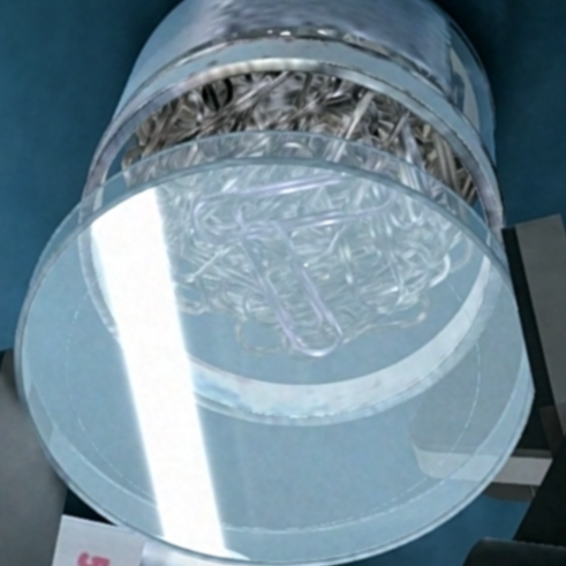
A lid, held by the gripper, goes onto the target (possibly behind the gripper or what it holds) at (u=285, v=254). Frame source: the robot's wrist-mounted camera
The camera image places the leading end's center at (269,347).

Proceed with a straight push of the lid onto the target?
Not yet. Swing the lid's back end 5 deg to the left and 3 deg toward the viewer, pivoting on its leading end. Then guide it straight on.
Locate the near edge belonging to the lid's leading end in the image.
(307,130)
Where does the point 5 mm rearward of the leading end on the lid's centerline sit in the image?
(269,371)
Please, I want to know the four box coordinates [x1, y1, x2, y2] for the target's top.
[79, 57, 506, 425]
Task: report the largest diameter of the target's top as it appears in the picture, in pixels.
428 px
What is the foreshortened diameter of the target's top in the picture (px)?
366 px
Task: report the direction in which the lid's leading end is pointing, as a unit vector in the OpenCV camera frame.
[0.12, -0.55, 0.83]
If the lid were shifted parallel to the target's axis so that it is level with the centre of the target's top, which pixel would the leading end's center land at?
(285,254)
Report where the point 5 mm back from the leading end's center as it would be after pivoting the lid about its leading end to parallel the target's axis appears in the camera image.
(265,369)
